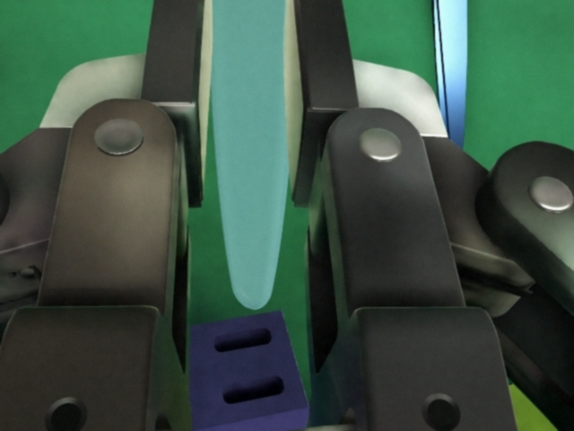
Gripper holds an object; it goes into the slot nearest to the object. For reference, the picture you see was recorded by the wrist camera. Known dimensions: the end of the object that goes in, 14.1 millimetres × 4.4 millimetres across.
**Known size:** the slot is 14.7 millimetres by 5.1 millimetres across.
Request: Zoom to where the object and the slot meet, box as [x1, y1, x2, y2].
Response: [100, 110, 410, 420]
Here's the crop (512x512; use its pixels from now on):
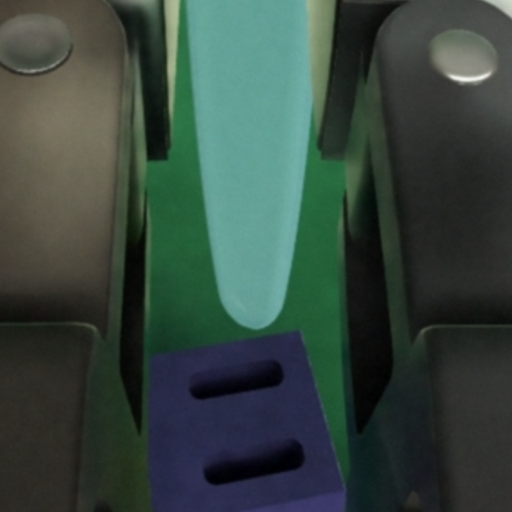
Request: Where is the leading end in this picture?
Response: (250, 324)
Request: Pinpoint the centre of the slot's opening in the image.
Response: (236, 379)
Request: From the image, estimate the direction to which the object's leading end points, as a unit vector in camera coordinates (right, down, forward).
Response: [-0.04, 0.84, 0.55]
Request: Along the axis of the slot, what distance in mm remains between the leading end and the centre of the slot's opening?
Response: 13.5 mm
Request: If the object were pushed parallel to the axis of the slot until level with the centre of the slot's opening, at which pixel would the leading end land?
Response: (251, 377)
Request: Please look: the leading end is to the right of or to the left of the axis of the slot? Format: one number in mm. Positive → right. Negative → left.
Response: 2.3
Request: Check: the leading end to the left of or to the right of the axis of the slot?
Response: Right
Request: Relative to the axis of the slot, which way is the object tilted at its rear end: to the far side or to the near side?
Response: Far side
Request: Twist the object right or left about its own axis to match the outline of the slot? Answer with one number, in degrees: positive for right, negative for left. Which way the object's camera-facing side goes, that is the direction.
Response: 37
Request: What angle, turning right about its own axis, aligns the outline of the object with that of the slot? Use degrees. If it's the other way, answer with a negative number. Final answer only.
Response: 37
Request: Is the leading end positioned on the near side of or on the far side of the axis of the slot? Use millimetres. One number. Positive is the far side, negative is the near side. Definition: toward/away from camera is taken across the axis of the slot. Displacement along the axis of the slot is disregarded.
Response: 0.2
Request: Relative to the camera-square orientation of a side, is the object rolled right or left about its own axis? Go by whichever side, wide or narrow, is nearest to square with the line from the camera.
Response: Left
